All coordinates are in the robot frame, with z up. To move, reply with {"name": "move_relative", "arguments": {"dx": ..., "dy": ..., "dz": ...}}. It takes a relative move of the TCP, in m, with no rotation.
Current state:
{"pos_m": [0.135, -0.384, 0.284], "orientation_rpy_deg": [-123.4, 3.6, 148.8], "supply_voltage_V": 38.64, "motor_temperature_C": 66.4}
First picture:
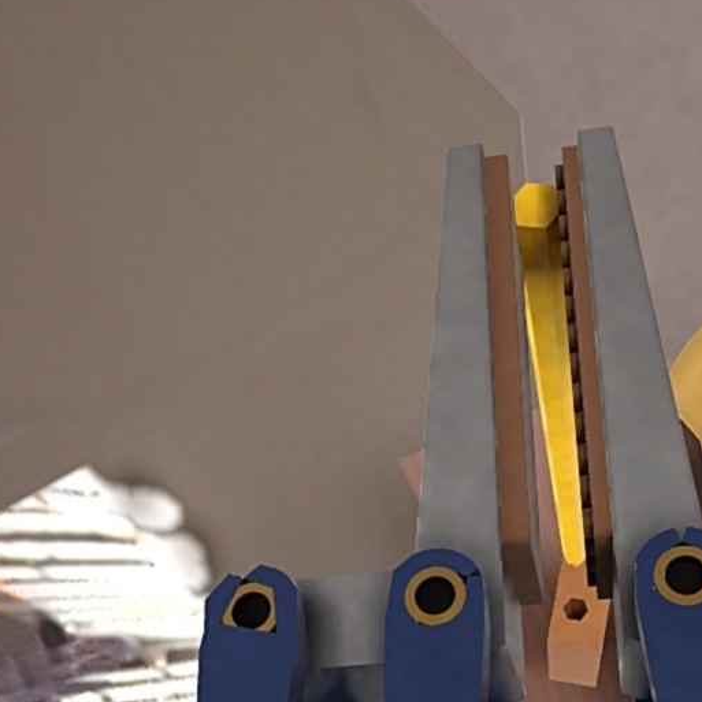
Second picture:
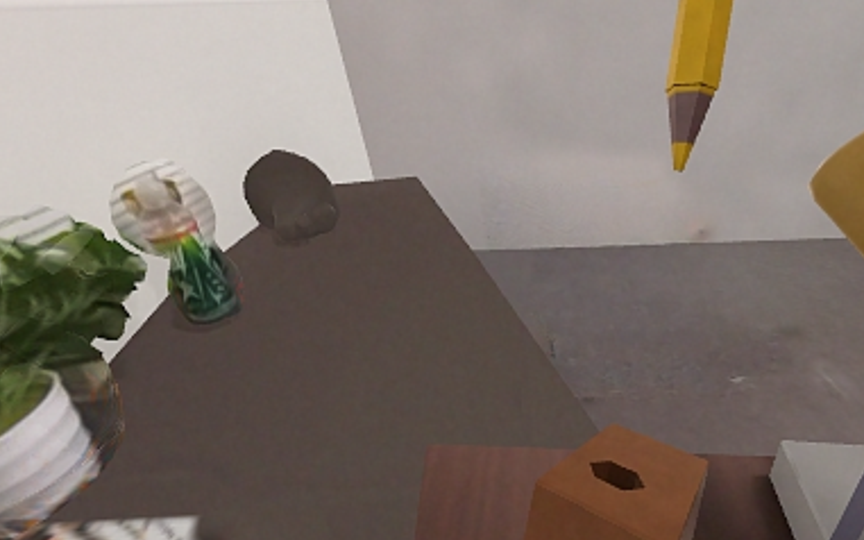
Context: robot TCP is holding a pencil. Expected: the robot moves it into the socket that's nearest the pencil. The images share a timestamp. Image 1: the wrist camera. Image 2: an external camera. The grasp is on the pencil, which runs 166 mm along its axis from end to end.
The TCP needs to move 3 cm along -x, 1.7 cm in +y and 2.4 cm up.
{"name": "move_relative", "arguments": {"dx": -0.030, "dy": 0.017, "dz": 0.024}}
